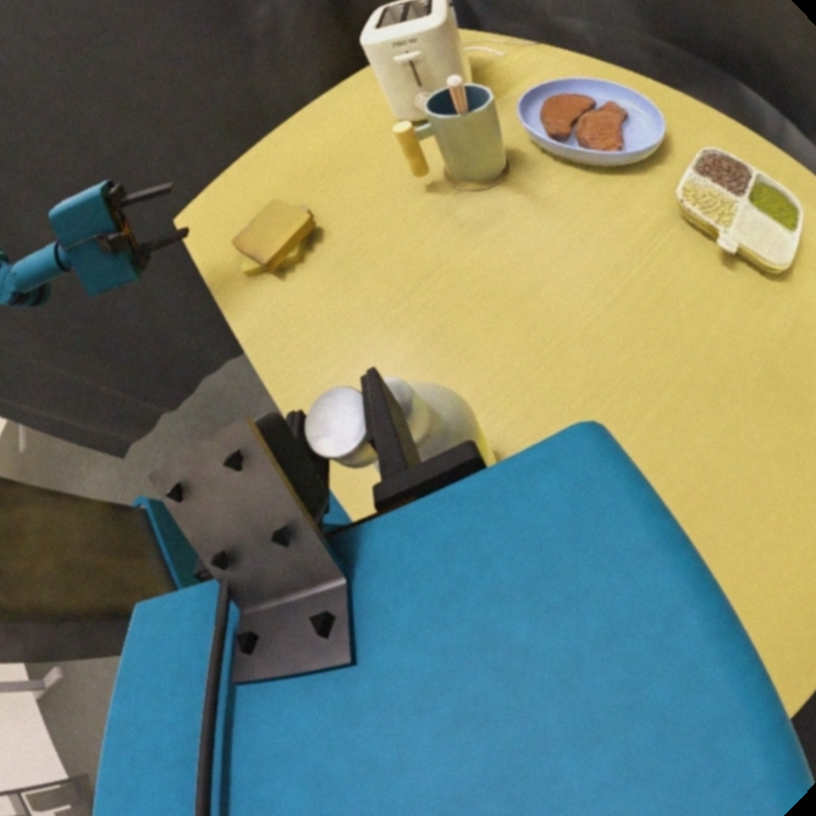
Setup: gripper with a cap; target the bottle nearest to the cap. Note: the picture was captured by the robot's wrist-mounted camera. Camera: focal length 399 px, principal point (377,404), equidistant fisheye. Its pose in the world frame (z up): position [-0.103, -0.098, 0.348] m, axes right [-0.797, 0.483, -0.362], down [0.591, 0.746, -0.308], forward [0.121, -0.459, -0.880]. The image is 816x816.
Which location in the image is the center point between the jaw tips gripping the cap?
(343,411)
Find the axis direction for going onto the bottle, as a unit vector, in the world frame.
[0.00, 0.00, -1.00]
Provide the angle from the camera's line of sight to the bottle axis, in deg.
27.3
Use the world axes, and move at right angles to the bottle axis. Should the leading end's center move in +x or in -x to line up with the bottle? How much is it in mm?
16.3 mm -x
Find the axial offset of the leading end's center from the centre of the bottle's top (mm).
3.6
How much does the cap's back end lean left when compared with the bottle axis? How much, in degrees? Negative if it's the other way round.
0.6
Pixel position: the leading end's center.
(359,436)
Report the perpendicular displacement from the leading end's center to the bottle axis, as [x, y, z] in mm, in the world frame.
[-16.3, -6.0, 0.0]
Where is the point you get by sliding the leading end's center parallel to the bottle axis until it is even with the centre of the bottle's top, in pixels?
(363,438)
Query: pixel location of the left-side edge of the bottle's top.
(357,409)
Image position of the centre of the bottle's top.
(386,405)
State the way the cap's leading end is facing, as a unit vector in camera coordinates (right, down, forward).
[0.37, 0.33, 0.87]
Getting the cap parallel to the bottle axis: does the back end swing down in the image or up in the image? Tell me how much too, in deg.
1.5° down
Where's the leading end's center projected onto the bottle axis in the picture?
(383,402)
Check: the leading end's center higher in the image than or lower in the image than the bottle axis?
lower
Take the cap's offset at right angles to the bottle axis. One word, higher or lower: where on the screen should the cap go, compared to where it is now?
higher
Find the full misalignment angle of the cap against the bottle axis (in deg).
1.6
